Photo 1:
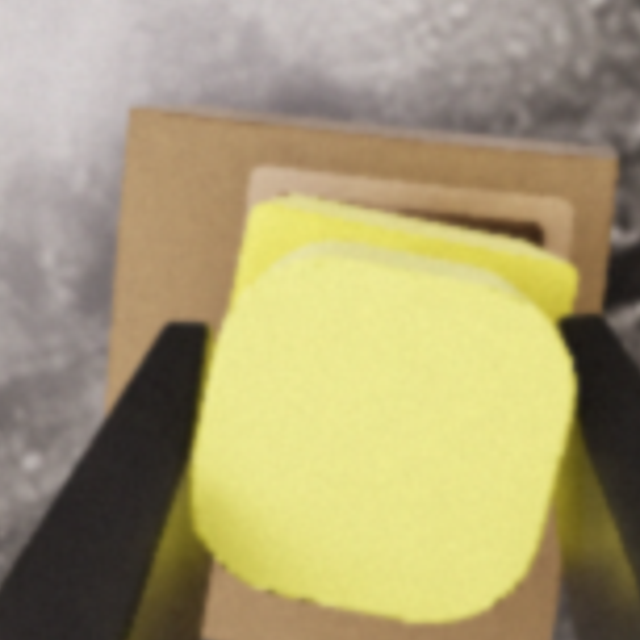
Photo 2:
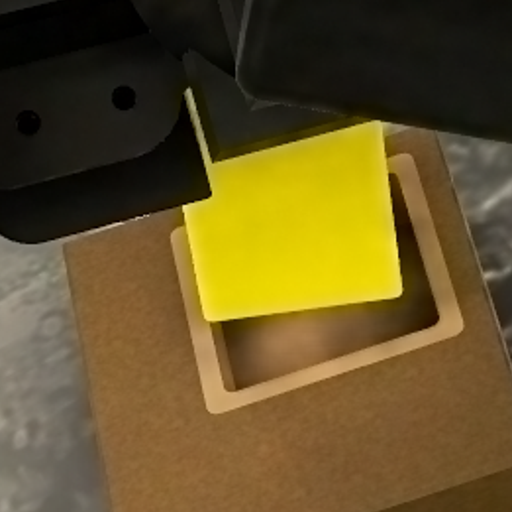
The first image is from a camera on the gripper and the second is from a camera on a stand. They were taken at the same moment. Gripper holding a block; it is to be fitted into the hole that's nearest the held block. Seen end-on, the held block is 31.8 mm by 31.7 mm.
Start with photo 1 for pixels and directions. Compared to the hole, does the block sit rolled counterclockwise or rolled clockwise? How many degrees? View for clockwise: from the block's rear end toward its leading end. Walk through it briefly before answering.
Across its leading end, its midline runs from (259, 313) to (505, 363)
Matched to the hole, that would run from (258, 325) to (508, 351)
So it's rolled about 6° clockwise
So: Clockwise, 6 degrees
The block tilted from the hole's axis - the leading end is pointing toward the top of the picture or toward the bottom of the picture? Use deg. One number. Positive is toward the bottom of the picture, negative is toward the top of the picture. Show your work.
Leading end at (383, 339)
50 mm back along its center line: (382, 424)
If it were straight, that would be at (276, 461)
The difference has a component of 41.2 px toward the top of the picture
At about 11.07 px/mm, that's 41.2 / 11.07 = 3.7 mm
Its rear end leans asin(3.7 / 50) = 4° that way, so its leading end points toward the bottom of the picture
So: 4
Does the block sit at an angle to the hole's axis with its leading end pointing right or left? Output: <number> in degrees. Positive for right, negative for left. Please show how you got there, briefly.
Leading end at (383, 339)
50 mm back along its center line: (382, 424)
If it were straight, that would be at (276, 461)
The difference has a component of 103.1 px right
At about 11.65 px/mm, that's 103.1 / 11.65 = 8.8 mm
Its rear end leans asin(8.8 / 50) = 10° that way, so its leading end points left
So: -10
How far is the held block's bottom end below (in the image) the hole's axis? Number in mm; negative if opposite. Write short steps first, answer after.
Leading end at (383, 339), hole at (393, 343)
Gap along the axis ≈ 6.4 mm
Pushed straight in, it lands at (391, 329)
Its miss has a component of 14.1 px toward the top of the picture
Scale that way ≈ 7.35 px/mm
Offset = 14.1 / 7.35 = 1.9 mm
So: -1.9
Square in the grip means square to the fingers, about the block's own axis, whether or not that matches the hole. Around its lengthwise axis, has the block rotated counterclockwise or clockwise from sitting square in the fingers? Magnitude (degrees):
Clockwise, 13 degrees
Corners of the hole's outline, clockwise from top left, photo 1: (272, 192), (546, 223), (512, 489), (249, 449)
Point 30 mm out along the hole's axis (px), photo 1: (344, 403)
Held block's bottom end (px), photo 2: (298, 246)
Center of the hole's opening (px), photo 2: (312, 279)
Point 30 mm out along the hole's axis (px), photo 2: (261, 154)
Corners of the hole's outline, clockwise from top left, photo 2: (190, 238), (395, 170), (441, 323), (225, 395)
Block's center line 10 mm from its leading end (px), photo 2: (290, 198)
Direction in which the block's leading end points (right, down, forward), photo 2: [0.07, 0.74, 0.67]
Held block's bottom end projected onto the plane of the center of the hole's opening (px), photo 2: (308, 272)
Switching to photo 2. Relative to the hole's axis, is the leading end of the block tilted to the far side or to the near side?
Near side
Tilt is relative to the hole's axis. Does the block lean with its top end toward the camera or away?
away
